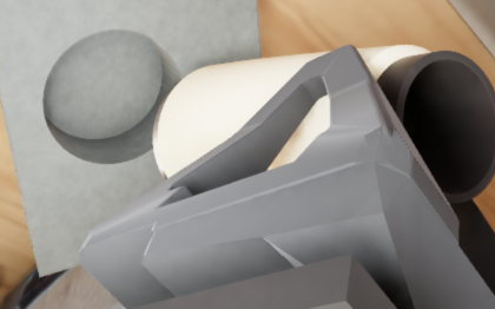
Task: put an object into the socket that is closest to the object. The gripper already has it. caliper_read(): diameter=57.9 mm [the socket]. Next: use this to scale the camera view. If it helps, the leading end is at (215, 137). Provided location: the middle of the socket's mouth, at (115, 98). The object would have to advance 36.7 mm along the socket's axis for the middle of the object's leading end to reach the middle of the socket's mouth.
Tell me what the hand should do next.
Tilt the object's back end 9° left and 21° down in the image, pivoting on its leading end. Shift the object 30 mm left and 8 mm up in the image. Then push it straight in.

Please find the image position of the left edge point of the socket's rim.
(42, 107)

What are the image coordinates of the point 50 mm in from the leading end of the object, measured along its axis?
(292, 134)

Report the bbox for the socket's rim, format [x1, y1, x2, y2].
[42, 29, 182, 164]

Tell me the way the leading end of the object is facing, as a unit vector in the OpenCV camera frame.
[-0.48, 0.11, 0.87]

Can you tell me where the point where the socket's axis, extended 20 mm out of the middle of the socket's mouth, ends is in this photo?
(127, 114)

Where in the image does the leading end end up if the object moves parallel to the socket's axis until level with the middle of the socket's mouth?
(184, 107)

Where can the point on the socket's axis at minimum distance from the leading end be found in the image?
(138, 129)

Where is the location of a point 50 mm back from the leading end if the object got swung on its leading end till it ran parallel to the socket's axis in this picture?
(274, 195)
